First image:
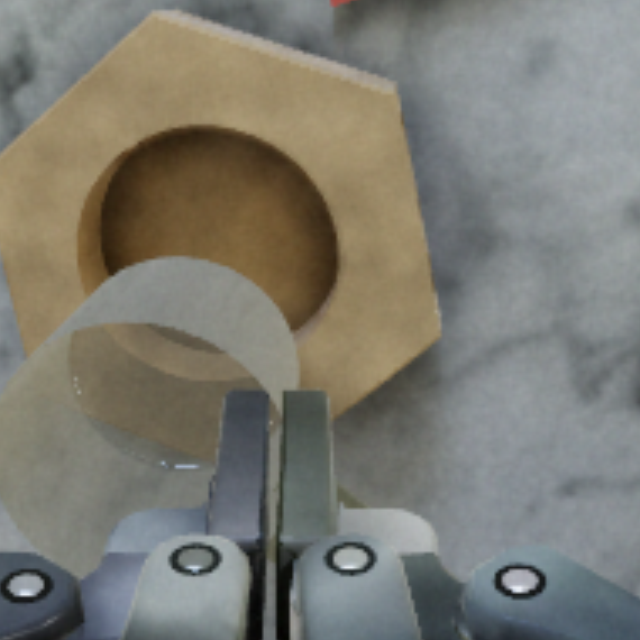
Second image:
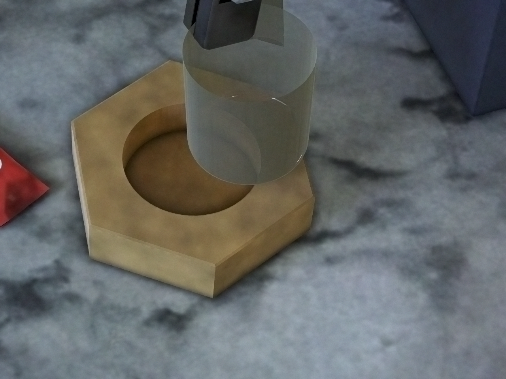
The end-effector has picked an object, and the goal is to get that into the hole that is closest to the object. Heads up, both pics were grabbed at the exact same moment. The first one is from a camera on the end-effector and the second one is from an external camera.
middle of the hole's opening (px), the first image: (204, 256)
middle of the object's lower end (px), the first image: (183, 364)
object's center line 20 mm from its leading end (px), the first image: (166, 401)
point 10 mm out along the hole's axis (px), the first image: (194, 270)
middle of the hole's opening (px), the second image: (191, 158)
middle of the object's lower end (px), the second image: (247, 140)
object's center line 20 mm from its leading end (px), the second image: (248, 104)
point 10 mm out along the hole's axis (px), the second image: (192, 141)
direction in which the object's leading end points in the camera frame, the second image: [-0.01, 0.61, 0.79]
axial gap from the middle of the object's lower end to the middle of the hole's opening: 3 mm
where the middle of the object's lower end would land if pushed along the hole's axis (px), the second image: (247, 144)
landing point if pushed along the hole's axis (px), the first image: (185, 359)
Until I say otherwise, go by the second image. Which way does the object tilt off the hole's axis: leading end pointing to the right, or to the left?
right
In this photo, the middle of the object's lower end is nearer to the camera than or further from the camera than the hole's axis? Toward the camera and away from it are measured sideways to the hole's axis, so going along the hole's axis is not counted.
further
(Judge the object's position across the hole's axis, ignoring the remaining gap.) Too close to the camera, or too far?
Too far.
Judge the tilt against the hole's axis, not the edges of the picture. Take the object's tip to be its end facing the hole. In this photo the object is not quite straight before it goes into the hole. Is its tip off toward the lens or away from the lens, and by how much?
Toward the lens, 2°
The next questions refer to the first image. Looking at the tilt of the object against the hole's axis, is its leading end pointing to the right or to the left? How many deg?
4° left
